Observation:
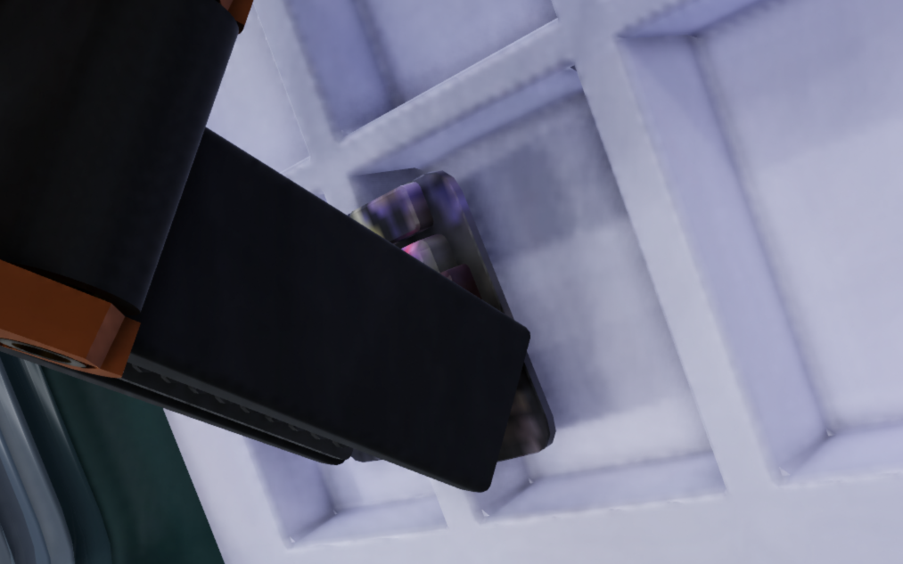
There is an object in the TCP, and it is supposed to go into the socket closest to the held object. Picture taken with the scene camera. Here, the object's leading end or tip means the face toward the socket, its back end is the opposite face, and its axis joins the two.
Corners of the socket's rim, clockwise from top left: (346, 174), (570, 58), (726, 492), (476, 524)
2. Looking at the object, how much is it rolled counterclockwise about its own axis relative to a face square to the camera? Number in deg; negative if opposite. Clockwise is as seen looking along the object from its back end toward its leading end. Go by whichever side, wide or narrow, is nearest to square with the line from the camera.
-2
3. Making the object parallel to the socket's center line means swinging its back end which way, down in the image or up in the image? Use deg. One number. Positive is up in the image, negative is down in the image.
1
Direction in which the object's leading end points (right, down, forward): [0.65, -0.29, 0.70]
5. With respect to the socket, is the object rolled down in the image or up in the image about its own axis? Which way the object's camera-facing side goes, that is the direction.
Up
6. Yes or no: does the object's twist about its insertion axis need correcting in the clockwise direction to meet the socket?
Yes
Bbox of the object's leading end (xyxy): [337, 161, 564, 473]
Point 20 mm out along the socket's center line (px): (410, 363)
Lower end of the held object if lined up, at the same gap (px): (497, 326)
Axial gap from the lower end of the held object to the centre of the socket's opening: 4.0 mm
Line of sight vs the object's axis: 49°
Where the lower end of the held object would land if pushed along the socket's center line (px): (465, 319)
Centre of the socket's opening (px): (518, 318)
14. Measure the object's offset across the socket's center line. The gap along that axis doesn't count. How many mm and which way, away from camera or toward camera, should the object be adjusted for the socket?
9.9 mm toward the camera.
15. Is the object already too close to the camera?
No
